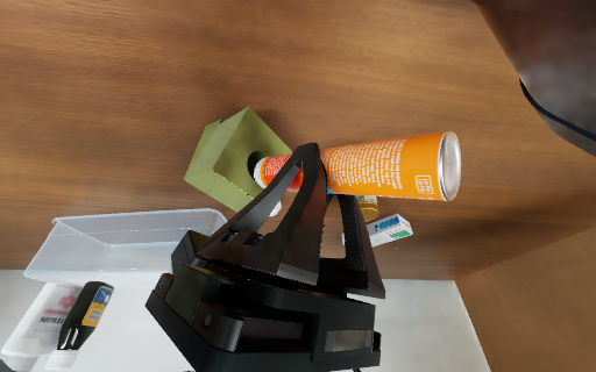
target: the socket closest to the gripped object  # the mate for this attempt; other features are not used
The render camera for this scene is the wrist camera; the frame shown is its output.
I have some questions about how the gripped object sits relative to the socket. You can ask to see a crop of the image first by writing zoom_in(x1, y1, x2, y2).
zoom_in(180, 80, 370, 270)
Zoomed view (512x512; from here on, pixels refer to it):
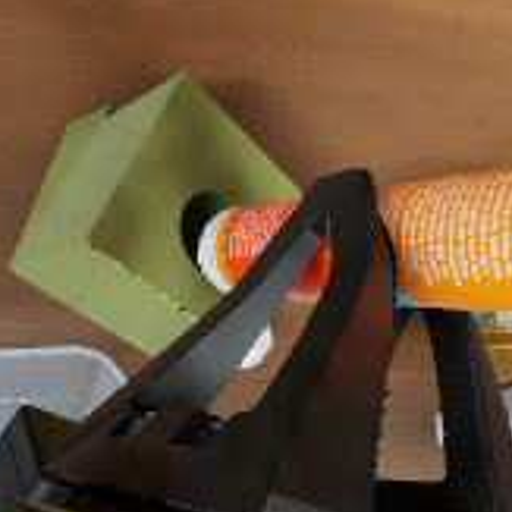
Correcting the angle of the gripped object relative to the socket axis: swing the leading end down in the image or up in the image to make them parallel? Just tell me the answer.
Down
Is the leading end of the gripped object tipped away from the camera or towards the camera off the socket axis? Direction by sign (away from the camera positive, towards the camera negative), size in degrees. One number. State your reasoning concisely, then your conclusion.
If it were straight, the gripped object would be seen about 43° from end-on
It's seen about 33° from end-on
Its tail end leans 43 - 33 = 10° towards the camera, so its leading end points away from the camera
Answer: 10
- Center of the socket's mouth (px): [217, 234]
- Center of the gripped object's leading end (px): [236, 251]
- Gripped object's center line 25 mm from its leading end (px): [285, 249]
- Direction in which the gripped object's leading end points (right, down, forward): [-0.66, -0.02, 0.75]
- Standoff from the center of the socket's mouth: 7.1 mm
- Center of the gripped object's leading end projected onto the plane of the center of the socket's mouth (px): [222, 255]
